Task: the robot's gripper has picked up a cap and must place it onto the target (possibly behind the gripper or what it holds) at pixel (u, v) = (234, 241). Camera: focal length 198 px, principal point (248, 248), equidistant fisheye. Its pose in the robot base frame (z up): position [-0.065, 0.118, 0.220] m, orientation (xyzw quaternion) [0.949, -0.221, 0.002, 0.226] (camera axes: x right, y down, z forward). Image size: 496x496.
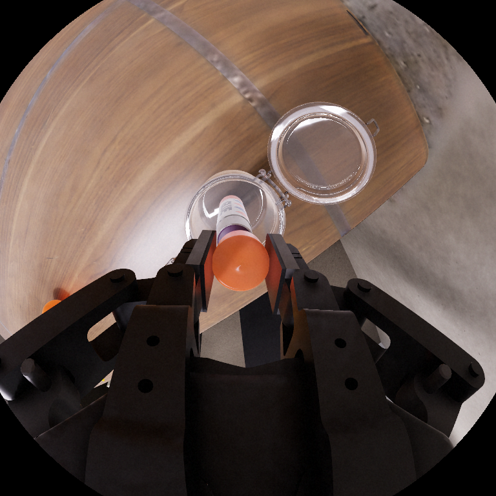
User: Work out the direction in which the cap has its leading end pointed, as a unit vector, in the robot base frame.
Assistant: [-0.07, -0.26, -0.96]
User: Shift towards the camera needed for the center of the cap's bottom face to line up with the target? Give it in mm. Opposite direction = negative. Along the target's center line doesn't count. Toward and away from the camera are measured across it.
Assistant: 0.6
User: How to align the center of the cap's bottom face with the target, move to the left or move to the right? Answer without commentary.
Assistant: left
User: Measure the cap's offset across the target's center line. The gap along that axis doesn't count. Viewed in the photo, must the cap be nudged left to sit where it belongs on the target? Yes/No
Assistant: Yes
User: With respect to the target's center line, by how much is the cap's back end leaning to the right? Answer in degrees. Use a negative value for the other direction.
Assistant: -1
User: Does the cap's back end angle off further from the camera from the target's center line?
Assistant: no
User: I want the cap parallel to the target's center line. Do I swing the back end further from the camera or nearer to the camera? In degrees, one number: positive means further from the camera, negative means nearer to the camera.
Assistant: 15
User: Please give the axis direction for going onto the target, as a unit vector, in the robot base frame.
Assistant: [0.00, 0.00, -1.00]
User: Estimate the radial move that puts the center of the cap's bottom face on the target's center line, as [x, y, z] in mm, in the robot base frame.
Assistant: [-1.7, 1.2, 0.0]
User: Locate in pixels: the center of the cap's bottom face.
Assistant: (239, 253)
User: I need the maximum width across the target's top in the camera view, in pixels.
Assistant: 38
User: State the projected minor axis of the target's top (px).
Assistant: 35
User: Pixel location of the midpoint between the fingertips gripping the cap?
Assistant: (240, 254)
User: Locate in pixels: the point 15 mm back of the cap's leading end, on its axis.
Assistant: (240, 259)
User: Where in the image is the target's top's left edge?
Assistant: (215, 244)
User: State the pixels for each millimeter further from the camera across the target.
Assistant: 1.4
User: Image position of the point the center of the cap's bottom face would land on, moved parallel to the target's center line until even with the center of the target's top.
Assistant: (238, 242)
